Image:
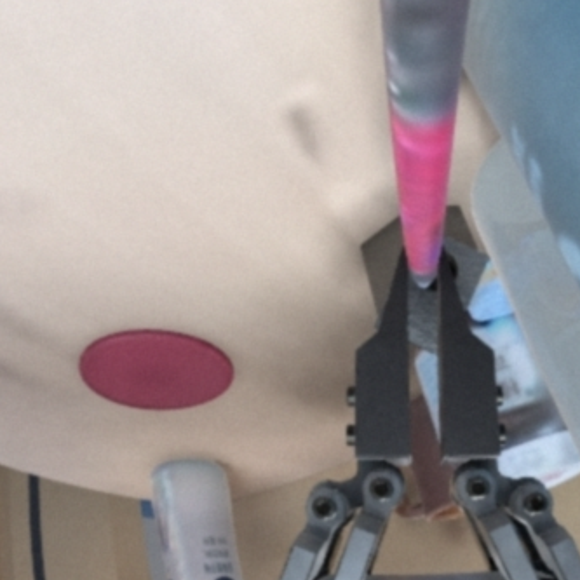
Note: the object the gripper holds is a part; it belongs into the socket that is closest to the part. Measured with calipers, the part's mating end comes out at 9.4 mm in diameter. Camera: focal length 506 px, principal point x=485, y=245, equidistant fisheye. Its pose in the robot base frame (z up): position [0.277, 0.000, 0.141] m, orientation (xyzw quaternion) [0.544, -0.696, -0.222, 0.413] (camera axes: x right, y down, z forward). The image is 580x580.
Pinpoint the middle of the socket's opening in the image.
x=437, y=270
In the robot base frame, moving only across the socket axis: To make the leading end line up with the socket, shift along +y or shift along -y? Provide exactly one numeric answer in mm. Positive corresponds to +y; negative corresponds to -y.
-5.8
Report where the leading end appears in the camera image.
x=423, y=281
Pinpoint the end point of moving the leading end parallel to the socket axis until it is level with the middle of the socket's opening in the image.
x=423, y=281
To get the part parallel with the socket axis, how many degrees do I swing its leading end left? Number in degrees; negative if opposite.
-1
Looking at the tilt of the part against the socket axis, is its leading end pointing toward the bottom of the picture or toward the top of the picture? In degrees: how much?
down, 9°
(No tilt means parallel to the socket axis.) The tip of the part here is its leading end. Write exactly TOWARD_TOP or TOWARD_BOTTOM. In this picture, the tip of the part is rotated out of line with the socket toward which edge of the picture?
TOWARD_BOTTOM
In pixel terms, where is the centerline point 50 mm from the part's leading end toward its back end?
x=423, y=235
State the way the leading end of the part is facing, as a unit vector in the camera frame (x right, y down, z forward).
[-0.11, 0.30, 0.95]
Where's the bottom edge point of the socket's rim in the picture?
x=437, y=291
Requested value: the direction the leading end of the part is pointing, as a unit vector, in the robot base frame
[-0.94, 0.07, -0.34]
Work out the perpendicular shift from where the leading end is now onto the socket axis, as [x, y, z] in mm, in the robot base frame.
[1.2, -5.8, -2.1]
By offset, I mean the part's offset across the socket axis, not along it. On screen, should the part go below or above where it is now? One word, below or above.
above
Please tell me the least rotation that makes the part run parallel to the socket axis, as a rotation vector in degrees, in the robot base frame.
[-2, -9, 3]
